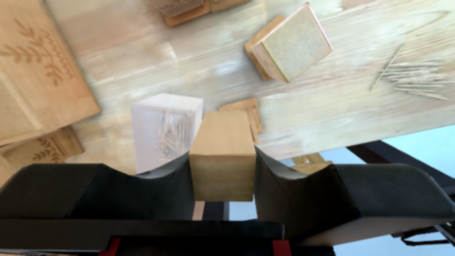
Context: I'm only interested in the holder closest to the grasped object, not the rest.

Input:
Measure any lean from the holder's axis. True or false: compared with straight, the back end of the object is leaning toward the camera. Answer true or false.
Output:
false
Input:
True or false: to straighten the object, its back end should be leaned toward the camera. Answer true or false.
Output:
true
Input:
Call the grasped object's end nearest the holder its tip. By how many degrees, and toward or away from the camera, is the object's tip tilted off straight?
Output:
3 degrees, toward the camera.
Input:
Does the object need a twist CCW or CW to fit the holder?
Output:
It needs a 15° twist CCW.
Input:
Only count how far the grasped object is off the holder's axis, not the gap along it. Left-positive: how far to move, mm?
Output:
-19.4 mm
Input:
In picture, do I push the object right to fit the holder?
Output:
Yes
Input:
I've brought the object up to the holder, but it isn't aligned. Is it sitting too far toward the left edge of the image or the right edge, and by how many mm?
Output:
The left edge, 19.4 mm
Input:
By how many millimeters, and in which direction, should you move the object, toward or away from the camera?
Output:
12.7 mm away from the camera
